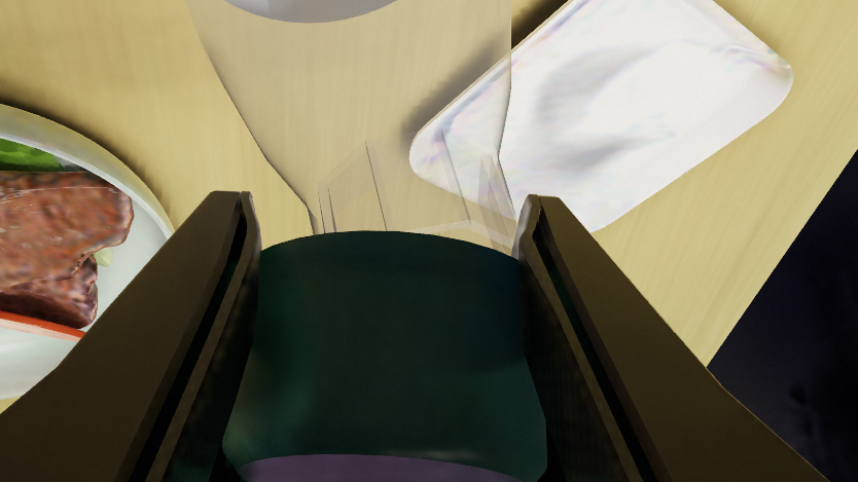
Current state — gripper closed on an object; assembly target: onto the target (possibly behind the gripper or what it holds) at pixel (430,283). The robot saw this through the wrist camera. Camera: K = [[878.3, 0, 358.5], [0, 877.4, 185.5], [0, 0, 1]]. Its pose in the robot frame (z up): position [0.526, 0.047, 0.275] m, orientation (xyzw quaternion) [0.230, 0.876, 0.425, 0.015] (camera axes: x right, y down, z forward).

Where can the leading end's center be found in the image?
(390, 296)

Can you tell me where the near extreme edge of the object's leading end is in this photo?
(361, 230)

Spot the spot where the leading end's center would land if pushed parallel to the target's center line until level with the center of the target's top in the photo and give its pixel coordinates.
(372, 218)

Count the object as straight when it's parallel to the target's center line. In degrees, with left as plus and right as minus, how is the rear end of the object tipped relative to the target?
+15°

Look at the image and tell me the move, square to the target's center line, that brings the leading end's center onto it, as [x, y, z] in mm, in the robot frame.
[-0.6, 16.4, 0.0]

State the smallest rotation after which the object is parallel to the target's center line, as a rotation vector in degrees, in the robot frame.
[6, -17, 0]

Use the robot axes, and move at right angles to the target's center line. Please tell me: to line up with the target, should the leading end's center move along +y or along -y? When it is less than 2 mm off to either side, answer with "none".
+y

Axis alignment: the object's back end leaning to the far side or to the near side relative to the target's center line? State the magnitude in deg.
far side, 10°

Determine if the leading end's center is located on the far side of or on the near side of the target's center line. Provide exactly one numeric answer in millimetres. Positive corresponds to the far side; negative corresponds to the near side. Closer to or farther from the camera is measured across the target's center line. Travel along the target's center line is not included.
-15.7

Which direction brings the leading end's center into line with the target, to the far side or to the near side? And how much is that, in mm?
far side, 15.7 mm

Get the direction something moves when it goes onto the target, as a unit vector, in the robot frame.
[0.00, 0.00, -1.00]

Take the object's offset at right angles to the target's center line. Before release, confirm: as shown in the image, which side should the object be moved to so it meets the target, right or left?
Right

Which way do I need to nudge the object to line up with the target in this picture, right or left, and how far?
Right, 4.7 mm

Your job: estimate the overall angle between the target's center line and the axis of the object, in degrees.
18°
